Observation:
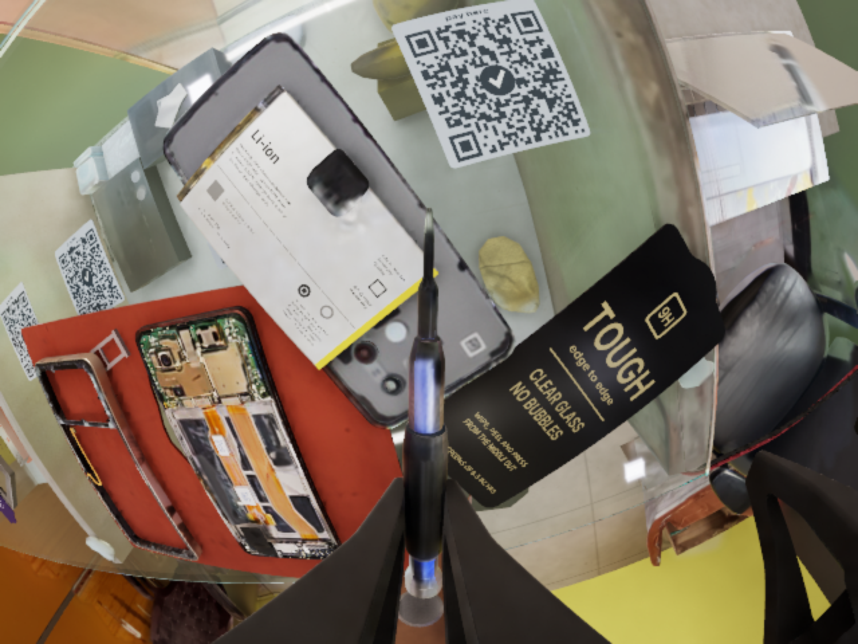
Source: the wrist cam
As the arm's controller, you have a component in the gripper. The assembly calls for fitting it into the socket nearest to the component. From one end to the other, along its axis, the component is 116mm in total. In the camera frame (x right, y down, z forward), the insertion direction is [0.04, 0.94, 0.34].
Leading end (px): [423, 585]
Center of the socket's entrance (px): [419, 607]
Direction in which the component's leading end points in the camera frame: [-0.01, 0.95, 0.32]
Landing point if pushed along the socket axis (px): [427, 619]
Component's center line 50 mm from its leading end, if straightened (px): [414, 483]

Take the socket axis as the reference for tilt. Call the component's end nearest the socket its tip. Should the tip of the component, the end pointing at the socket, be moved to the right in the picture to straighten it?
Yes

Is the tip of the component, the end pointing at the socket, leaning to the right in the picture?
No

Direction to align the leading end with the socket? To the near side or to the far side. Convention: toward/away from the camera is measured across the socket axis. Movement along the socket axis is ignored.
Far side

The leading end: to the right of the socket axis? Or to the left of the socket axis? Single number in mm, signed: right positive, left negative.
+2.4

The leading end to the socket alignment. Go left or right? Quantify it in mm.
Left, 2.4 mm
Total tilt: 3°
